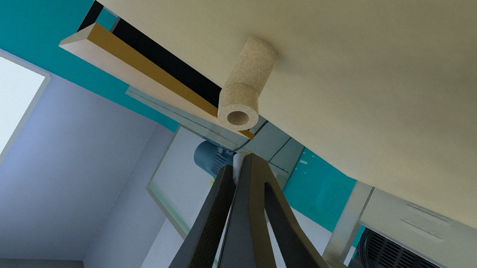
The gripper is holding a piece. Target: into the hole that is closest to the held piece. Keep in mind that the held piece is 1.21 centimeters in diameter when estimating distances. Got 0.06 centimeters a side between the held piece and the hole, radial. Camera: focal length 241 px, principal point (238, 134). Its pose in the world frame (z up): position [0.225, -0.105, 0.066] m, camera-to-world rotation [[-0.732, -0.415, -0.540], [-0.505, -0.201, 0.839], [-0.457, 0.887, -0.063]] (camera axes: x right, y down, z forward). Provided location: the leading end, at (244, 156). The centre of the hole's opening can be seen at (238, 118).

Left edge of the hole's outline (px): (226, 118)
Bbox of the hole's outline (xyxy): [227, 111, 249, 125]
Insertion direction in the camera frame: [0.02, -0.81, 0.59]
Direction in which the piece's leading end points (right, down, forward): [0.01, -0.81, 0.58]
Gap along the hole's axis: 26.9 mm
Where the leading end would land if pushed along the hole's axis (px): (245, 117)

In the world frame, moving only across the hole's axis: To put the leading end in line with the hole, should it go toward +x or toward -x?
+x

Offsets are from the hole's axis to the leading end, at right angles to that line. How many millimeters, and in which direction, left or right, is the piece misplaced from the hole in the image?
4.1 mm, right

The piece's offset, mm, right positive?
4.1 mm

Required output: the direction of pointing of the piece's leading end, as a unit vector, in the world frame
[0.01, 0.65, -0.76]

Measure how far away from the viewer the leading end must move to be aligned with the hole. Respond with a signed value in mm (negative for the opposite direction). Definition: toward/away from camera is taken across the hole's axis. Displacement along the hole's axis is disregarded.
1.3

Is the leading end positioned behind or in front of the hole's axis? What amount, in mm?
In front, 1.3 mm

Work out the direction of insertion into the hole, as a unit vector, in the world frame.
[0.00, 0.65, -0.76]
